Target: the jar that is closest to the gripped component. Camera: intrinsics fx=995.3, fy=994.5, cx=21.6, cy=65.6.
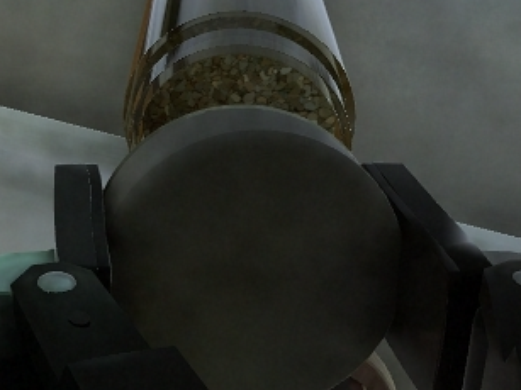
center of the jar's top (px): [237, 148]
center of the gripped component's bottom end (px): [234, 240]
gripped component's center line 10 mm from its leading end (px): [247, 268]
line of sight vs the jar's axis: 25°
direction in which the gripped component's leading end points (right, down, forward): [0.01, -0.23, 0.97]
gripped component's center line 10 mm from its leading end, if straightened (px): [235, 275]
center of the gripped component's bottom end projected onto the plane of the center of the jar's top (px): [232, 172]

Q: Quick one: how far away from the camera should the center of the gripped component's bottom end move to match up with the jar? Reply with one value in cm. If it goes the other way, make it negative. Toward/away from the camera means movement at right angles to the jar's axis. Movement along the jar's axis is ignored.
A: -0.48

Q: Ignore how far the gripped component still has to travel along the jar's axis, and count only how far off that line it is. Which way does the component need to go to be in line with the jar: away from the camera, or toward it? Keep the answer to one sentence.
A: It needs to go toward the camera.

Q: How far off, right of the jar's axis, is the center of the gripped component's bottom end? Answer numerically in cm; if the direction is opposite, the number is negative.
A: -0.10

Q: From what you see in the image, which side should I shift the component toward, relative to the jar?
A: The right

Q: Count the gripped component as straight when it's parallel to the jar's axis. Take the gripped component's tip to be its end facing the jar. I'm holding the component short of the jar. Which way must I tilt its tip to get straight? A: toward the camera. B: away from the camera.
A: A

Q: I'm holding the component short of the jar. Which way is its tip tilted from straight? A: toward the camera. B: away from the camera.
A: B

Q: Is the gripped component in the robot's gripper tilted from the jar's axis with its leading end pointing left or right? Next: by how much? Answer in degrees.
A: left, 11°

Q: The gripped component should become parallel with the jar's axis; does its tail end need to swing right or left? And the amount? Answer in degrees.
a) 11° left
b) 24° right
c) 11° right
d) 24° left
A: a
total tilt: 12°
